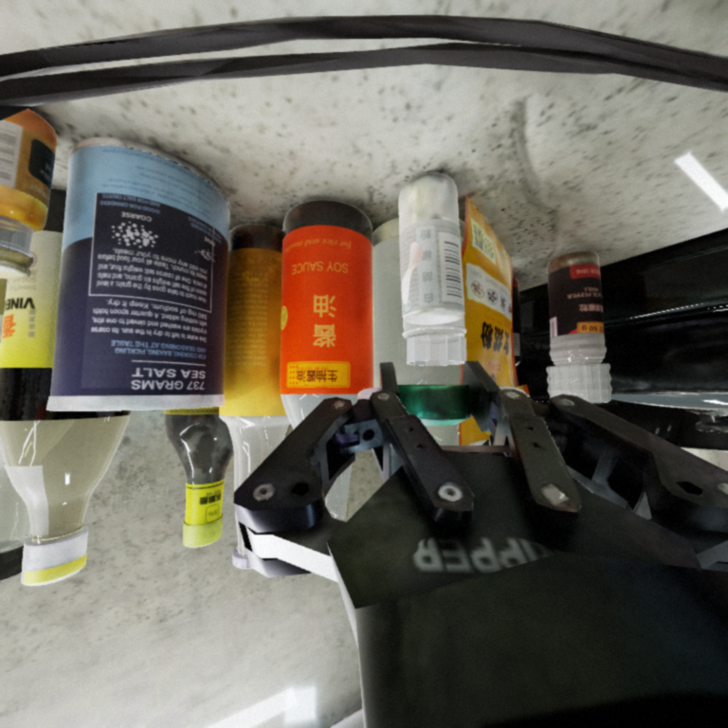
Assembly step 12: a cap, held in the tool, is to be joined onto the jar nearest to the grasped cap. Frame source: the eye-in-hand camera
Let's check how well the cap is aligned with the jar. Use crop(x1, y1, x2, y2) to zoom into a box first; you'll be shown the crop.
crop(350, 290, 490, 430)
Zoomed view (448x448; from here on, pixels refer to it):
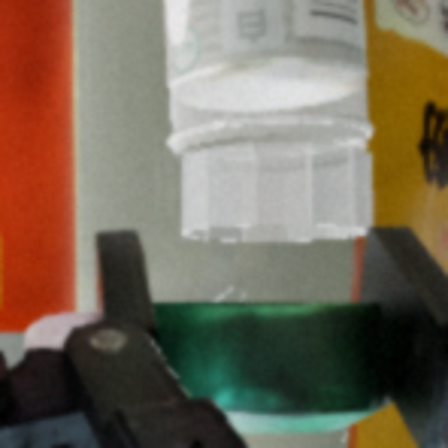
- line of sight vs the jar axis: 85°
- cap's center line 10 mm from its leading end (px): [255, 362]

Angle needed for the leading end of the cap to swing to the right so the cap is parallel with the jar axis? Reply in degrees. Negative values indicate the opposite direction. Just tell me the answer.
0
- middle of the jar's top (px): [273, 234]

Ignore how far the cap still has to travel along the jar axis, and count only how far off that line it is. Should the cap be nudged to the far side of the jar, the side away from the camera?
Yes
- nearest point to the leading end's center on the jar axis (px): [275, 305]
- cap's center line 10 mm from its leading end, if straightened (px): [255, 363]
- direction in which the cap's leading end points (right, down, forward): [-0.01, -1.00, 0.06]
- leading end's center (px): [254, 302]
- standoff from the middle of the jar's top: 13.7 mm
